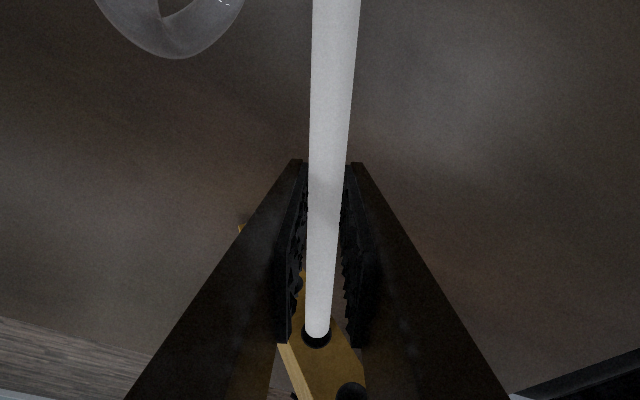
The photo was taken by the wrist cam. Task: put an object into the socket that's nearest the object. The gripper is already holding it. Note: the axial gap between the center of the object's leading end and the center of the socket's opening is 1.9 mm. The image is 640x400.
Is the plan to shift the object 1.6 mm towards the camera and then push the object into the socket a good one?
No. Swing the object's rear end 4° towards the camera, pivoting on its leading end. Then make that move, and guide it straight in.
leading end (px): [316, 327]
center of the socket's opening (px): [316, 332]
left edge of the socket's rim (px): [302, 331]
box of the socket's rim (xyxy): [302, 319, 330, 347]
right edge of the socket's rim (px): [330, 333]
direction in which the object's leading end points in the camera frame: [-0.04, 0.86, 0.52]
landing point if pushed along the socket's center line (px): [316, 329]
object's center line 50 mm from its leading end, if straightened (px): [321, 252]
